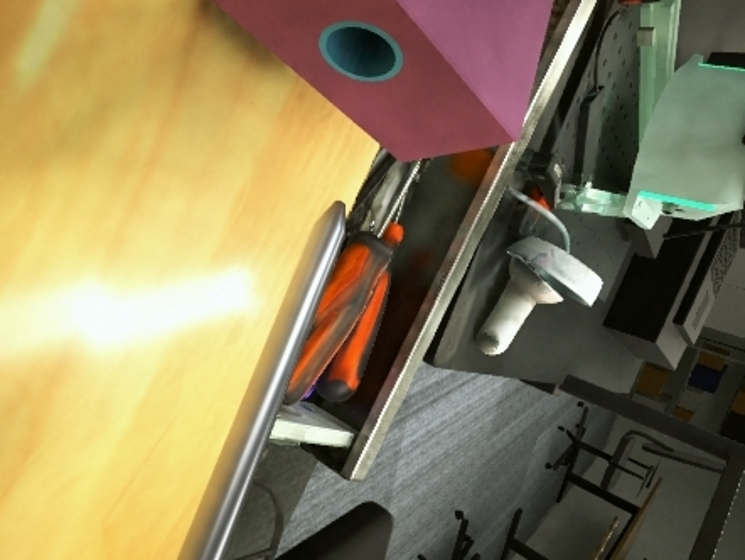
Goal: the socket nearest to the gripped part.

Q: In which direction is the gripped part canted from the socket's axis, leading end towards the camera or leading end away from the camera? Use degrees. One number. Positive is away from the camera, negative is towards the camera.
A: +11
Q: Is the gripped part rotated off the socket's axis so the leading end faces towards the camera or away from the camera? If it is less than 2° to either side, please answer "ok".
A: Away
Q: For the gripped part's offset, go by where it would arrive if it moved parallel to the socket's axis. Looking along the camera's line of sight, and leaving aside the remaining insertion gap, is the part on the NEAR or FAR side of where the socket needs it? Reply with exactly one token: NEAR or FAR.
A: FAR
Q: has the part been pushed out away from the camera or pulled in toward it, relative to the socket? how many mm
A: pushed out away from the camera, 0.8 mm
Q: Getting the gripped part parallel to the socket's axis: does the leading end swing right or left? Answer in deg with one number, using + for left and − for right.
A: +5
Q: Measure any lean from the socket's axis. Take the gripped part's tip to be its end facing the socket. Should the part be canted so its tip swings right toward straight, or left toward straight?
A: Left
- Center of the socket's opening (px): (360, 53)
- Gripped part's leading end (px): (340, 203)
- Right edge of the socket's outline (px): (394, 65)
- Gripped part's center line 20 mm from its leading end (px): (284, 340)
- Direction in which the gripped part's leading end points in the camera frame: [0.34, -0.88, 0.33]
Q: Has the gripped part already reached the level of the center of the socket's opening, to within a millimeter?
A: No
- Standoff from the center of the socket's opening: 20.6 mm
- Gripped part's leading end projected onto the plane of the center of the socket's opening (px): (381, 64)
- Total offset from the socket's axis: 3.2 mm
